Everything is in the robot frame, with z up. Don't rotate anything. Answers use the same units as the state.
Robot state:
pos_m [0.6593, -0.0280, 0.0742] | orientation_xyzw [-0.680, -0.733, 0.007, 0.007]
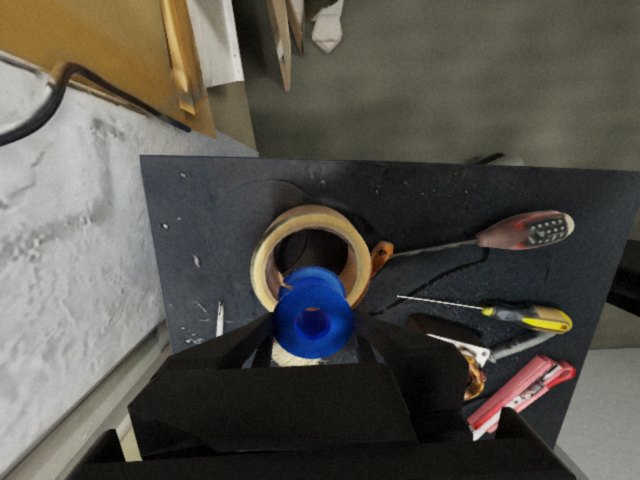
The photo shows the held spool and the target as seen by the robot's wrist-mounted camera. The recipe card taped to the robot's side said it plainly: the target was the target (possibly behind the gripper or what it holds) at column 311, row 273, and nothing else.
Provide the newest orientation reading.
[-0.680, -0.733, 0.007, 0.007]
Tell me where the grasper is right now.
[0.6593, -0.0280, 0.0742]
